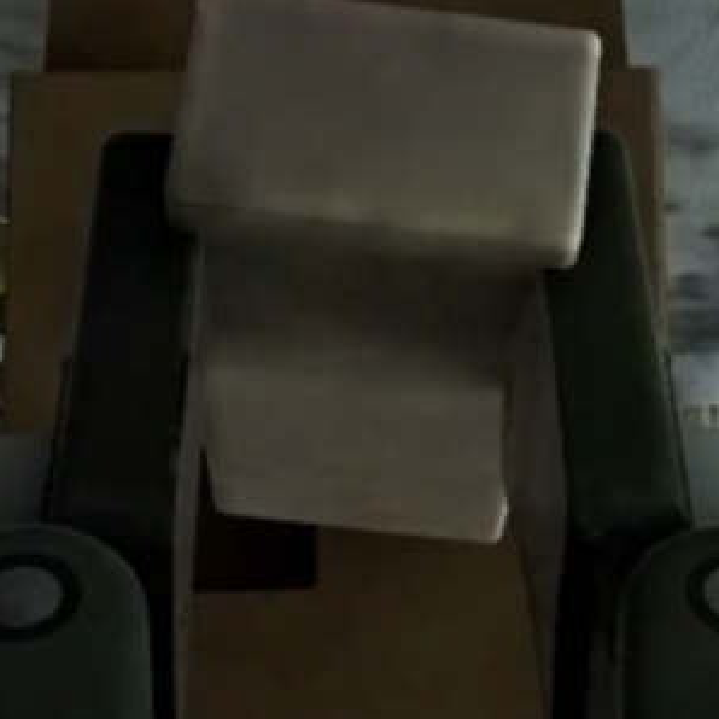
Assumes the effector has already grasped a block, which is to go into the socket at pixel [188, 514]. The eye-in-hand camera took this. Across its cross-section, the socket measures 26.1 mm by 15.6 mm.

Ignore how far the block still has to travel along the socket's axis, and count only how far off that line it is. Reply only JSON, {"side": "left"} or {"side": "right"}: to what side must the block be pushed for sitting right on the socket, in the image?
{"side": "left"}
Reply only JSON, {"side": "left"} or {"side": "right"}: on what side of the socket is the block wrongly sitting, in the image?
{"side": "right"}
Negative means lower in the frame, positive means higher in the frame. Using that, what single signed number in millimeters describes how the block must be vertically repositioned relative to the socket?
-3.8 mm
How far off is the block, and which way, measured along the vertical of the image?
3.8 mm toward the top
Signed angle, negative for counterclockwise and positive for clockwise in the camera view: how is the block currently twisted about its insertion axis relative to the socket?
8.2°
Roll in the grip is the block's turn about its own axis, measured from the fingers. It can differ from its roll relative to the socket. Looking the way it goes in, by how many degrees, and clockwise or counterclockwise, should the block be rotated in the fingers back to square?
It should be rotated 7.0° counterclockwise back to square.
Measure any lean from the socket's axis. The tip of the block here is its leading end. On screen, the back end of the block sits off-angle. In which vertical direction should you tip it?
Down
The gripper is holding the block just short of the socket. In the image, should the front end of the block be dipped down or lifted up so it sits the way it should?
up
